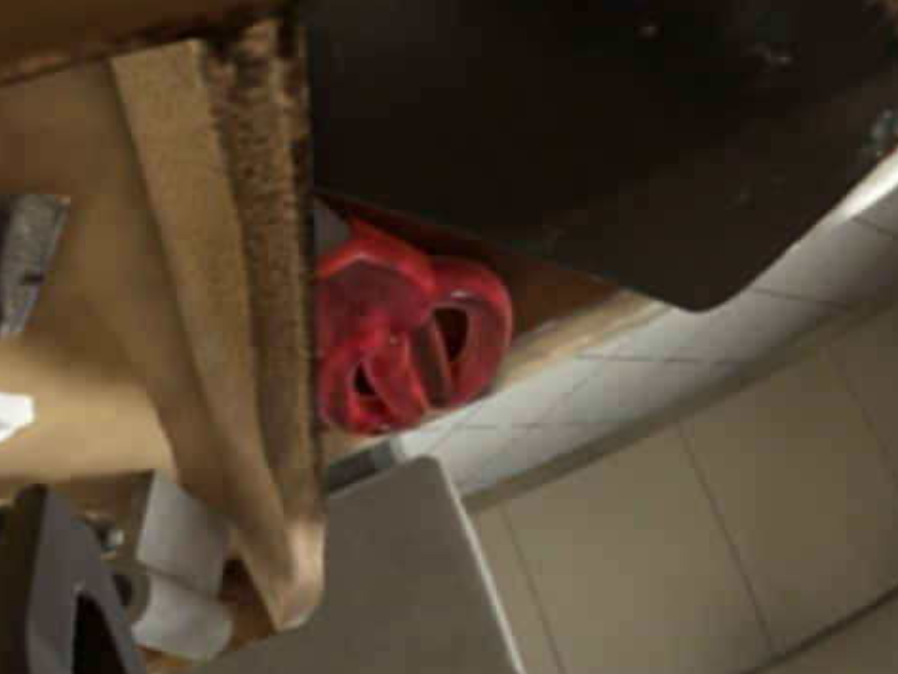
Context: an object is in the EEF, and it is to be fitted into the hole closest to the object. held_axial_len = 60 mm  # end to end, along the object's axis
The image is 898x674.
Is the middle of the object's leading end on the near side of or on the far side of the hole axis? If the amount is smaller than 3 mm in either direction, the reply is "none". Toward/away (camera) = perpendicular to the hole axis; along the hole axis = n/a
Near side
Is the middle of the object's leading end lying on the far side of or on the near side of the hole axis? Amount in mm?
7.0 mm to the near side
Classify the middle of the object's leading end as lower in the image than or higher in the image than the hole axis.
Higher
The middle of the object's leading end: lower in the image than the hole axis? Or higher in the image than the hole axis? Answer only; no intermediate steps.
Higher
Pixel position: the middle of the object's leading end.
(104, 535)
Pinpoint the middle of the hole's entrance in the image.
(114, 593)
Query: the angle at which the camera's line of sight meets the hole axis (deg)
29
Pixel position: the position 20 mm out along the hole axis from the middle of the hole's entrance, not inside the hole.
(58, 571)
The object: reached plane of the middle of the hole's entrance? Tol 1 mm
No
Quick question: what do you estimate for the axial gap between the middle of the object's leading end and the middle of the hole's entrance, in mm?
23.4
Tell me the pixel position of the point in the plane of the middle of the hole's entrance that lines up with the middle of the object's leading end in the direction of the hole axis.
(165, 565)
